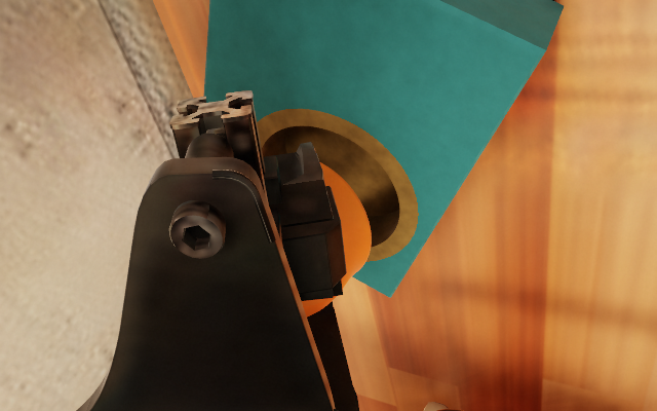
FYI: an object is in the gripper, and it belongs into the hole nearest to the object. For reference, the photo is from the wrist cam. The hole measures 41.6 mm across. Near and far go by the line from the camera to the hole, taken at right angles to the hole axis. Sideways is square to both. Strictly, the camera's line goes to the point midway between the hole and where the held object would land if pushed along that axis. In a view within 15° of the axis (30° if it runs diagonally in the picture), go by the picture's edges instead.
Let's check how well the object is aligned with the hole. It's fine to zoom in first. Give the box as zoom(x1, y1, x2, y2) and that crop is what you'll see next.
zoom(190, 30, 480, 320)
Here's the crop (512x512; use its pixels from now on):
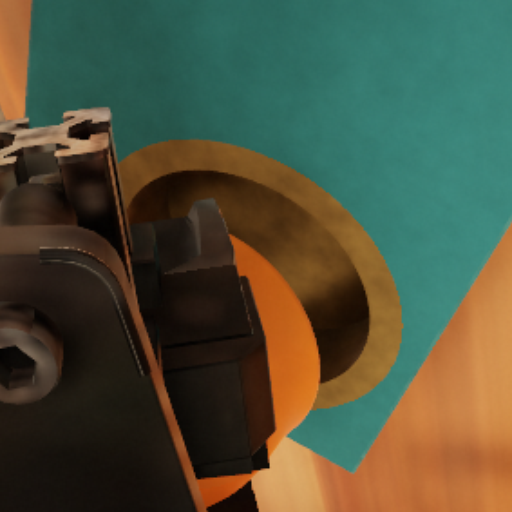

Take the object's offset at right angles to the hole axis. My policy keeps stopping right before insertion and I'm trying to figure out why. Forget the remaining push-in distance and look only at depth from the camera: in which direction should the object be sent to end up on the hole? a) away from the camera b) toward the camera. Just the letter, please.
b

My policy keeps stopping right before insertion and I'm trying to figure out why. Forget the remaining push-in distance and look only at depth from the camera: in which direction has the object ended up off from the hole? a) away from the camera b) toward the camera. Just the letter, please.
a

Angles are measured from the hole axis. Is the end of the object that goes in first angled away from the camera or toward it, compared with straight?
away

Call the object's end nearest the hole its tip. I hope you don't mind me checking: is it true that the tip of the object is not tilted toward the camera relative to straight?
Yes

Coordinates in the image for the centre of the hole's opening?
(240, 287)

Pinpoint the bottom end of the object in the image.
(214, 333)

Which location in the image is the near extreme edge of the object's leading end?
(271, 258)

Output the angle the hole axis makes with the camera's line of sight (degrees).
49 degrees

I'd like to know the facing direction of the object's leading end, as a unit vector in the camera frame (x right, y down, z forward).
[0.54, -0.45, 0.72]

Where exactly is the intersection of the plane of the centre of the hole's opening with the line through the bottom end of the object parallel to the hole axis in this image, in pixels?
(234, 304)
